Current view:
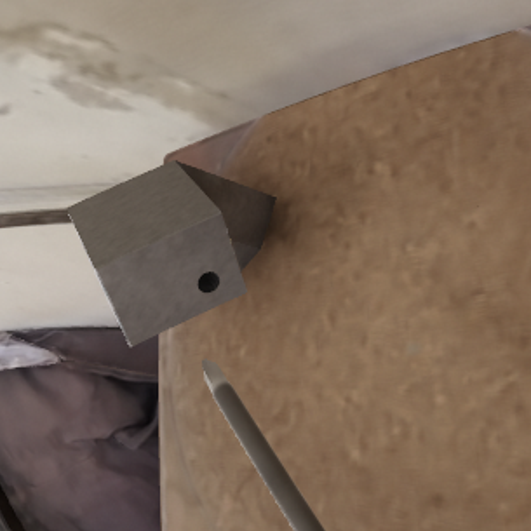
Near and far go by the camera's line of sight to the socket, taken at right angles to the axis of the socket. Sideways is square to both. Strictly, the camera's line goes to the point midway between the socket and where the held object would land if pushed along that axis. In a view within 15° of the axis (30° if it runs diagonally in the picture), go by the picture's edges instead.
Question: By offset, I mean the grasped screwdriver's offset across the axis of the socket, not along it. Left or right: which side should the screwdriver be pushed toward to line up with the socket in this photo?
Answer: right
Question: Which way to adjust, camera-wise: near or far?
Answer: Near.
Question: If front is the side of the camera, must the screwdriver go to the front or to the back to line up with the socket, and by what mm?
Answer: To the front, 1.4 mm.
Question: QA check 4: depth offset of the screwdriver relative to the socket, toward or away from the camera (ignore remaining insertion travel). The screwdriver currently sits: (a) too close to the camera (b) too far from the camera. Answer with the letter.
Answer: b
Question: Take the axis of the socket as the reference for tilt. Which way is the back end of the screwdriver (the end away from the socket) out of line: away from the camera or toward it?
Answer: Away from the camera
